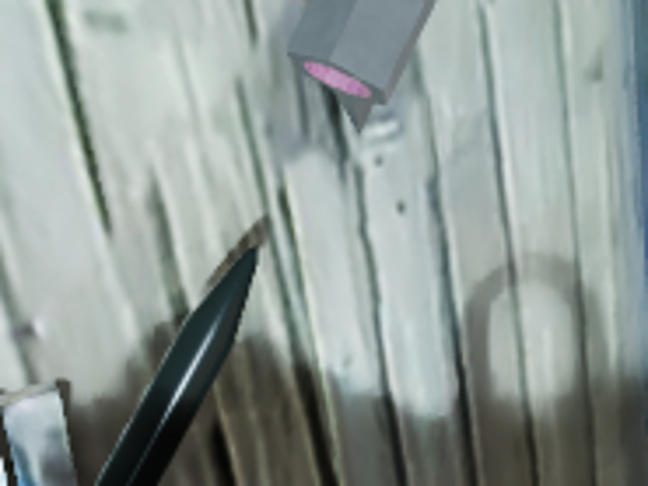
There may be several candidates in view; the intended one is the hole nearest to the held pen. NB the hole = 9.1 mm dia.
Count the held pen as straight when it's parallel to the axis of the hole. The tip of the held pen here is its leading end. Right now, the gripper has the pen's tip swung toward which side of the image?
Right
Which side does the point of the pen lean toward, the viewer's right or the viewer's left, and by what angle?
The viewer's right, 3°
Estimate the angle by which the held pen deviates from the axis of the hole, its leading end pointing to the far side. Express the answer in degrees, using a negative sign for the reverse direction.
5
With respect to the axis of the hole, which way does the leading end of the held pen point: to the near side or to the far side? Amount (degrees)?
far side, 5 deg
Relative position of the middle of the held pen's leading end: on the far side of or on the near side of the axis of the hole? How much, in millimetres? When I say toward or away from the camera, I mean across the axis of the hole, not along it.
Hard to tell from this view: somewhere between 11.0 mm to the near side and 1.0 mm to the near side. A closer look or another angle would help.
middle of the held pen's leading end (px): (258, 242)
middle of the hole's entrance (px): (336, 79)
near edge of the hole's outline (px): (340, 72)
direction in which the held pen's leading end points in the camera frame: [0.48, -0.87, 0.11]
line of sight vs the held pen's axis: 88 deg
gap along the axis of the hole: 26.2 mm
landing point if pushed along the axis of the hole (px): (337, 74)
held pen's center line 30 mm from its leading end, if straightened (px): (164, 438)
